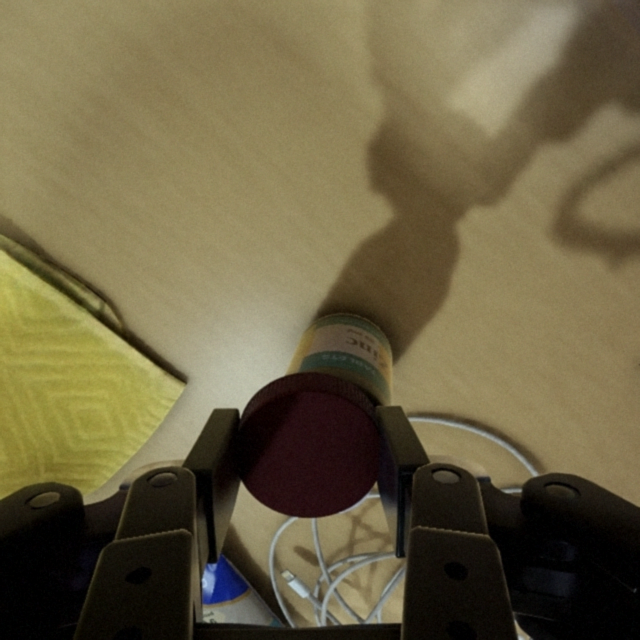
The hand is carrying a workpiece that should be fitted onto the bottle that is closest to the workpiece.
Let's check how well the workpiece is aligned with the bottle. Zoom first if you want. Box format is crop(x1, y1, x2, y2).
crop(180, 240, 510, 570)
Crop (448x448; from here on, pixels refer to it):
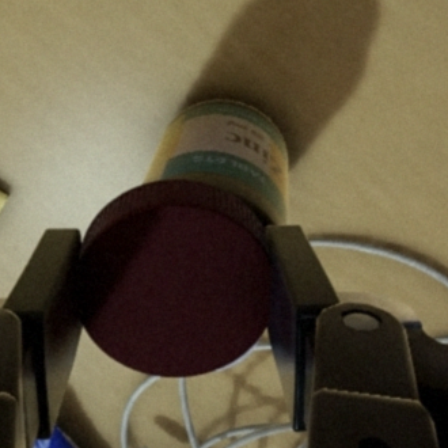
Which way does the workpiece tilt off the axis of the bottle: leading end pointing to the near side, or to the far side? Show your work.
If it were straight, the workpiece would be seen about 38° from end-on
It's seen about 33° from end-on
Its back end leans 38 - 33 = 5° to the near side, so its leading end points to the far side
So: far side
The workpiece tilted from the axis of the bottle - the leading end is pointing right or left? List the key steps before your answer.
Leading end at [175, 266]
10 mm back along its center line: [175, 294]
If it were straight, that would be at [167, 297]
The difference has a component of 6.8 px right
At about 5.04 px/mm, that's 6.8 / 5.04 = 1.3 mm
Its back end leans asin(1.3 / 10) = 7° that way, so its leading end points left
So: left
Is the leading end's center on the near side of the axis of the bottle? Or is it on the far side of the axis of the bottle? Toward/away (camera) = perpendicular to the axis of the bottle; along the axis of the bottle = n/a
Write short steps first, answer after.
Leading end at [175, 266], bottle at [190, 317]
Gap along the axis ≈ 9.5 mm
Pushed straight on, it lands at [182, 240]
Its miss has a component of 72.6 px to the near side
Scale that way ≈ 3.44 px/mm
Offset = 72.6 / 3.44 = 21.1 mm
So: near side
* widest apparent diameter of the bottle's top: 146 px
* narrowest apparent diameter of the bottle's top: 114 px
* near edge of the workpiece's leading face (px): [193, 180]
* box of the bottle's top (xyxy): [119, 256, 264, 373]
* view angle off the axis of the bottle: 42 degrees
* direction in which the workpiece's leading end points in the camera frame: [-0.01, -0.32, 0.95]
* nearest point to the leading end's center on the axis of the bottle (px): [184, 346]
